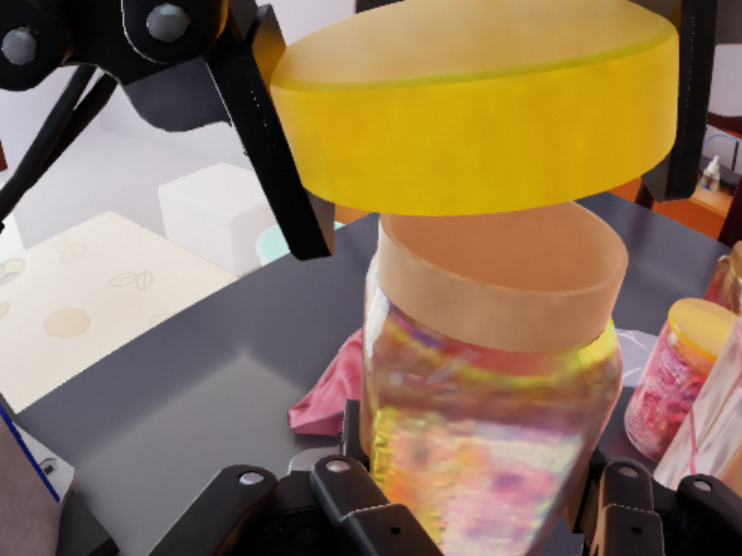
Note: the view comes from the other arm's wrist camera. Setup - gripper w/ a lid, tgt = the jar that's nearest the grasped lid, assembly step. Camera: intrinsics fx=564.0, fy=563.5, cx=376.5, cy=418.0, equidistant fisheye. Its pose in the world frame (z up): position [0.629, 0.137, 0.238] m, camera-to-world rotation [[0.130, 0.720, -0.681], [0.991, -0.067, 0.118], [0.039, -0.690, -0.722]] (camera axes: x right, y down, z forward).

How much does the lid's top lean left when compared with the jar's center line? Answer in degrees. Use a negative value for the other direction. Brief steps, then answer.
Bottom at [479, 116]
10 mm back along its center line: [470, 56]
If it were straight, that would be at [487, 55]
The difference has a component of 16.4 px left
At about 6.93 px/mm, that's 16.4 / 6.93 = 2.4 mm
Its top leans asin(2.4 / 10) = 14° that way, so its bottom points right
=> 14
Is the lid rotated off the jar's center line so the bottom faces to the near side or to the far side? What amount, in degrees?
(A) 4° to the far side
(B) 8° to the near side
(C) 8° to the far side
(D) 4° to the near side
C
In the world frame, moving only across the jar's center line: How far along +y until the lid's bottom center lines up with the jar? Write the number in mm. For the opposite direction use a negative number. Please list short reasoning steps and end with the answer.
Move right ≈ 7.6 mm, along [0.36, 0.93, 0.00]
Move to the far side ≈ 24.1 mm, along [-0.93, 0.36, 0.00]
y: 7.6 × 0.93 + 24.1 × 0.36 = 15.7 mm
=> 15.7
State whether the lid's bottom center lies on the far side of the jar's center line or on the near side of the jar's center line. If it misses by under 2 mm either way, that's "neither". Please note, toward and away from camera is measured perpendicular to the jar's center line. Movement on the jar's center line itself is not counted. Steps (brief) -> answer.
Bottom at [479, 116], jar at [506, 224]
Gap along the axis ≈ 28.9 mm
Pushed straight on, it lands at [458, 273]
Its miss has a component of 56.3 px to the near side
Scale that way ≈ 2.33 px/mm
Offset = 56.3 / 2.33 = 24.2 mm
=> near side
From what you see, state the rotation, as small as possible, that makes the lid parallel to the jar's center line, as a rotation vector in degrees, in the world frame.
[-16, -3, 0]
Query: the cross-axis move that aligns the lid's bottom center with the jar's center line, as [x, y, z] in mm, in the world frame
[-19.8, 15.7, 0.0]
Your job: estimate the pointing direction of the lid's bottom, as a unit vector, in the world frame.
[-0.05, 0.27, -0.96]
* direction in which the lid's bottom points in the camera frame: [0.22, 0.61, 0.76]
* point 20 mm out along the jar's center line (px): [521, 136]
